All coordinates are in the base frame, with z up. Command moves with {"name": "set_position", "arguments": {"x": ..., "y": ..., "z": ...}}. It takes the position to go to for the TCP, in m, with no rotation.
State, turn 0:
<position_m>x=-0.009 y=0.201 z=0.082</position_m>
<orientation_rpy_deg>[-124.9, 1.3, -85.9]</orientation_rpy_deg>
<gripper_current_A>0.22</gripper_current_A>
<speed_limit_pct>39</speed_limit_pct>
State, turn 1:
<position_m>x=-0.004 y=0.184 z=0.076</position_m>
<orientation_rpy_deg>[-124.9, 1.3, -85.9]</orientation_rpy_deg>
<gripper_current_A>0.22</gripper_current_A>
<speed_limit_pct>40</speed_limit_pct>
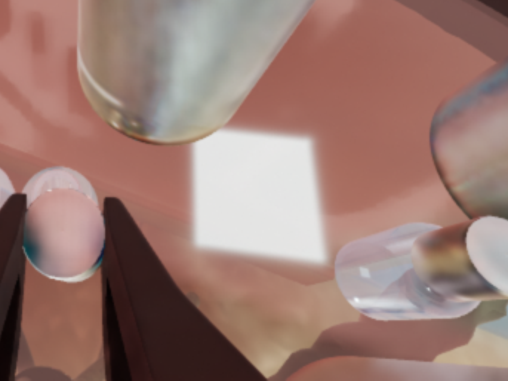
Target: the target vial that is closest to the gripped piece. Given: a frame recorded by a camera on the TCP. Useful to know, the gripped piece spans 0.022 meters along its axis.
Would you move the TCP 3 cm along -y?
{"name": "set_position", "arguments": {"x": -0.004, "y": 0.154, "z": 0.076}}
